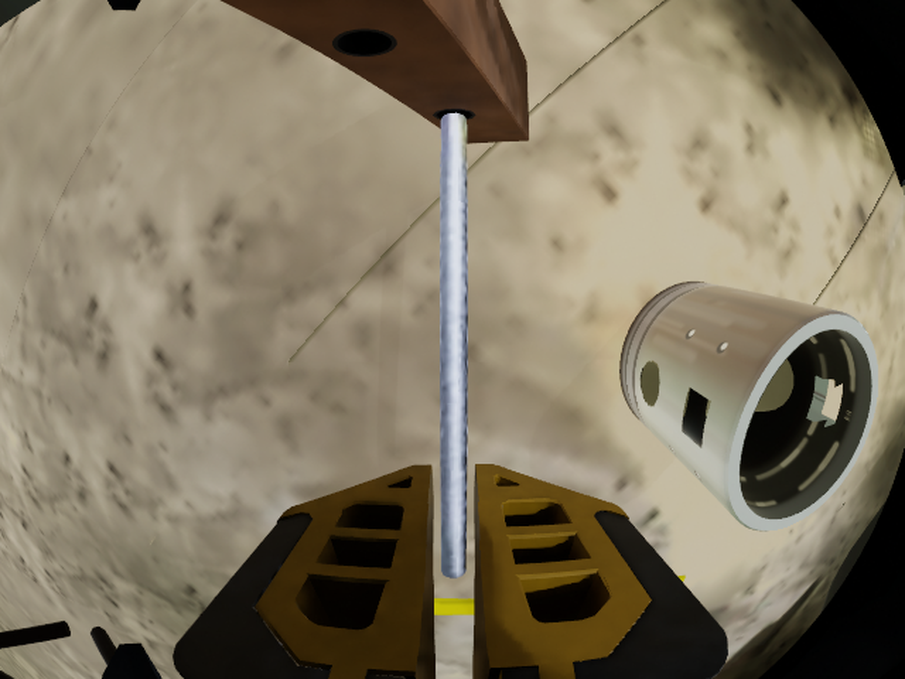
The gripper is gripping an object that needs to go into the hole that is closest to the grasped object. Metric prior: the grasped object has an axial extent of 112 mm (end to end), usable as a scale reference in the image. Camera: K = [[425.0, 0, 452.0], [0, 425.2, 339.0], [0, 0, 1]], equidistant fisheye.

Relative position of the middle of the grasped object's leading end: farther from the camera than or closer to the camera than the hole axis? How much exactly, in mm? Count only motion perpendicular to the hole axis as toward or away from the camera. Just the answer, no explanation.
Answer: closer, 7.6 mm
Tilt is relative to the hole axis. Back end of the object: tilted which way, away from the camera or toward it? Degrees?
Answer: Toward the camera, 10.9°
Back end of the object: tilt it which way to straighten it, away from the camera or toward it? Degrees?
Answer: Away from the camera, 10.9°
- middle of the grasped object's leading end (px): (453, 117)
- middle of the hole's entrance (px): (454, 115)
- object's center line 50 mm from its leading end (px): (454, 325)
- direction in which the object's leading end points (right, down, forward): [0.00, -1.00, -0.03]
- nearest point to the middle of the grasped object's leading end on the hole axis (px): (454, 126)
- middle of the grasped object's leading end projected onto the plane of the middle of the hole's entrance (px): (453, 105)
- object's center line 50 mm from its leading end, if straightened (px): (453, 322)
